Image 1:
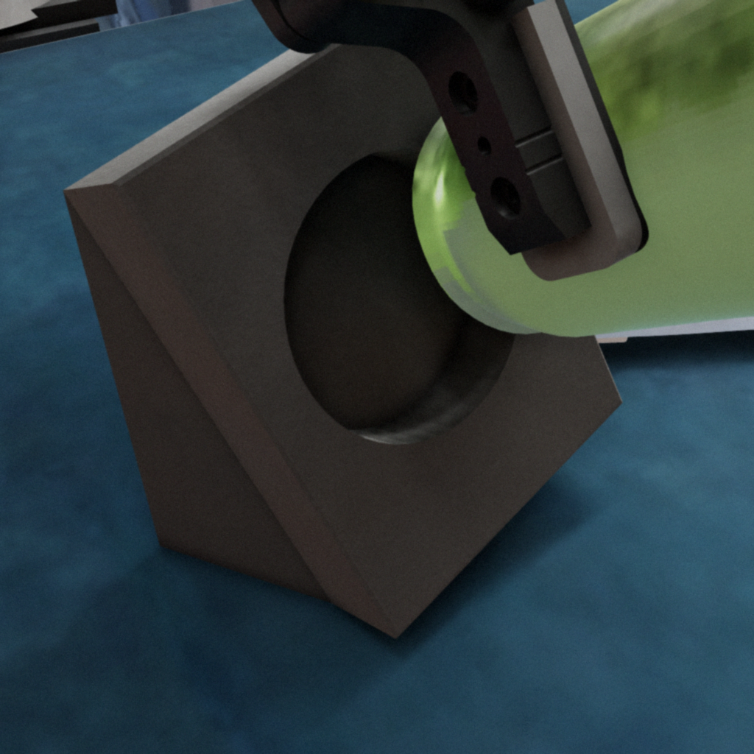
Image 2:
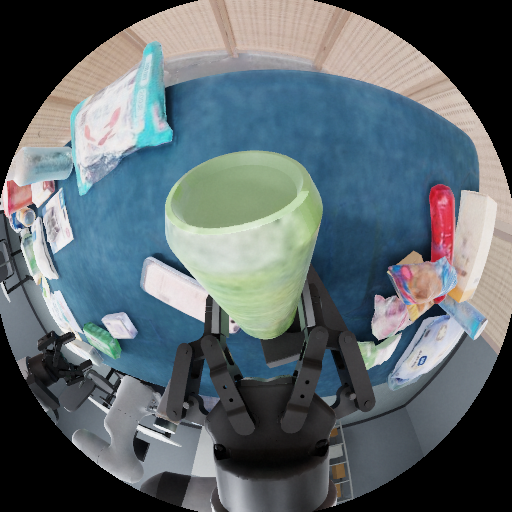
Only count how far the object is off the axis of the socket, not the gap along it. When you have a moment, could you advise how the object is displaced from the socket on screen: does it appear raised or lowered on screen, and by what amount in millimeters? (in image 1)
Raised, 18.6 mm
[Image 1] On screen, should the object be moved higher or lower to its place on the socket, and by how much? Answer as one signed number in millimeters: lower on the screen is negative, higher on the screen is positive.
-18.6 mm
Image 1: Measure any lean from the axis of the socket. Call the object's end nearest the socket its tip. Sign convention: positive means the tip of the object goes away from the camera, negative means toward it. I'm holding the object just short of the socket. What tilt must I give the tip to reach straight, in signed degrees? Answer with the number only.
-8
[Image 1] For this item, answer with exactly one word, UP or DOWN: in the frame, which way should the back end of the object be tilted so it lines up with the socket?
DOWN
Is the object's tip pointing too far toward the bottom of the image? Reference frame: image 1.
Yes
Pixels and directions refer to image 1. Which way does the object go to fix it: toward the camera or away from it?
Toward the camera, 22.5 mm.
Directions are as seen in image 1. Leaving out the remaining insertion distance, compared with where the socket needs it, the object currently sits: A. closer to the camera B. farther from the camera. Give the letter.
B
